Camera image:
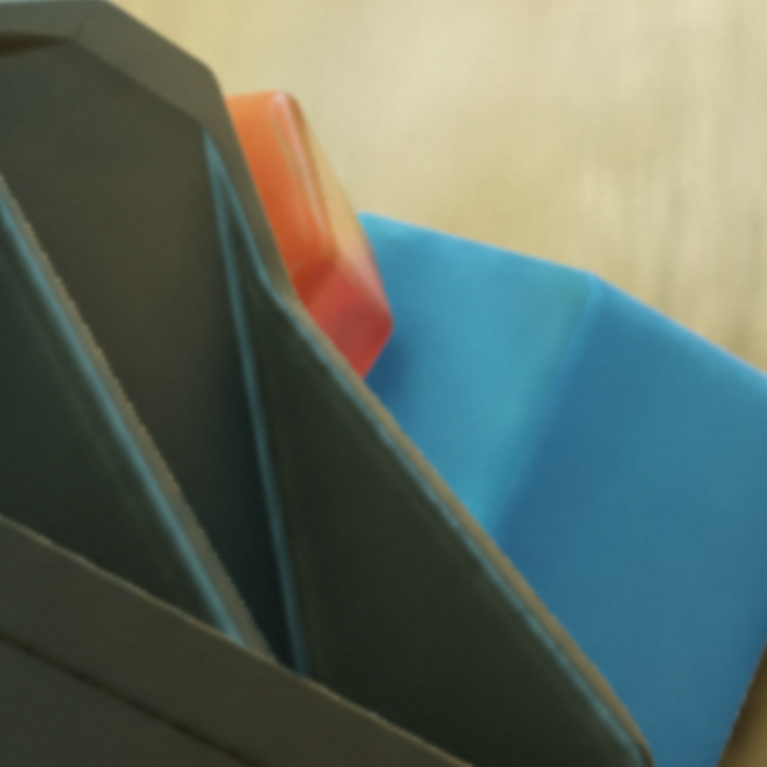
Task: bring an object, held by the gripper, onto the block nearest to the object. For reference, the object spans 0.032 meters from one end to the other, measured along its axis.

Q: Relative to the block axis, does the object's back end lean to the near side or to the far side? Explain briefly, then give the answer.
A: Leading end at [319, 332]
10 mm back along its center line: [227, 286]
If it were straight, that would be at [223, 282]
The difference has a component of 5.2 px to the near side
At about 8.06 px/mm, that's 5.2 / 8.06 = 0.6 mm
Its back end leans asin(0.6 / 10) = 3° that way, so its leading end points to the far side
So: Near side
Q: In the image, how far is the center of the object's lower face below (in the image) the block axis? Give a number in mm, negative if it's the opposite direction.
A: -4.0
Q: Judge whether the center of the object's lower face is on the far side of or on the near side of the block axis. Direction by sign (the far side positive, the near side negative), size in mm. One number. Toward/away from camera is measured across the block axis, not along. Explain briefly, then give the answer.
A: Leading end at [319, 332], block at [375, 421]
Gap along the axis ≈ 1.8 mm
Pushed straight on, it lands at [335, 341]
Its miss has a component of 70.0 px to the far side
Scale that way ≈ 8.83 px/mm
Offset = 70.0 / 8.83 = 7.9 mm
So: +7.9
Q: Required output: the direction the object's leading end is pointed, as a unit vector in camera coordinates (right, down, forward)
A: [0.75, 0.43, 0.51]
